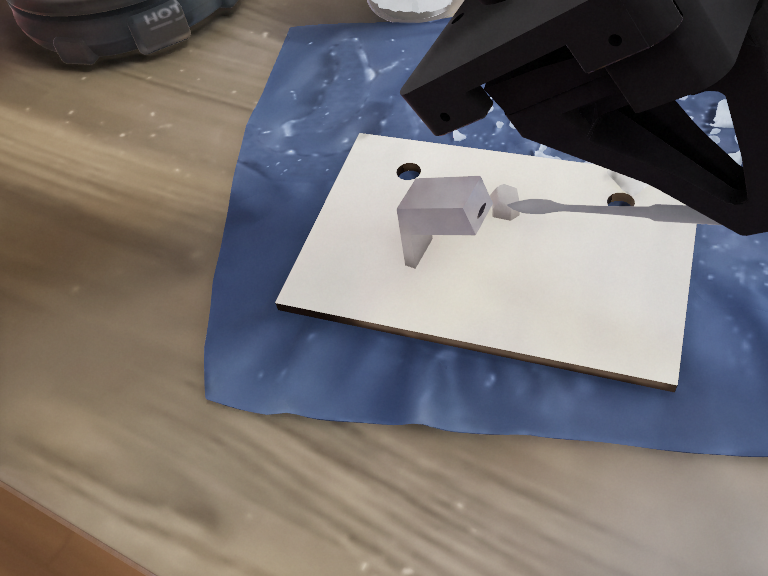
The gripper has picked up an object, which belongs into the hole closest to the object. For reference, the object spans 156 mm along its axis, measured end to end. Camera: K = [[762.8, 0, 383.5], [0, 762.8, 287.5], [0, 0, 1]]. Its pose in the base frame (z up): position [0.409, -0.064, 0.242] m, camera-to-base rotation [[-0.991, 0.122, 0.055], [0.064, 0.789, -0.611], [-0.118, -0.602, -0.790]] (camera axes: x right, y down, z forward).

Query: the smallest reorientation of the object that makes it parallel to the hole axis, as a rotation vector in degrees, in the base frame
[2, 4, 1]
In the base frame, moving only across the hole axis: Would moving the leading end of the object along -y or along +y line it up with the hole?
+y
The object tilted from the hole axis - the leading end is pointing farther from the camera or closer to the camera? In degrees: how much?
Closer, 2°
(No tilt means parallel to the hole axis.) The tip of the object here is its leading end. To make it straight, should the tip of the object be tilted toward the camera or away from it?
The tip should be tilted 2° away from the camera.
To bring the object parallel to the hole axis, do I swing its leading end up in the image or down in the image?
Down
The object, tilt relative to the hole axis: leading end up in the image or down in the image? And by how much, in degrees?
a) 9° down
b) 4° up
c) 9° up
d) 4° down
b
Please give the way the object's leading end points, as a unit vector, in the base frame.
[0.83, -0.49, -0.28]
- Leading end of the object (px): [507, 204]
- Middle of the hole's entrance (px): [481, 210]
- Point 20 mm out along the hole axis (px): [533, 210]
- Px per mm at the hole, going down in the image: 2.8
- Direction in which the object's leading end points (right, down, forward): [-0.82, -0.12, 0.57]
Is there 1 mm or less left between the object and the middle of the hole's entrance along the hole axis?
No
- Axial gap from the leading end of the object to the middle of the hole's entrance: 9.6 mm
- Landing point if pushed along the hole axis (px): [483, 205]
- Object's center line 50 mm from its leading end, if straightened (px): [652, 202]
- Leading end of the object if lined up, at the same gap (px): [505, 210]
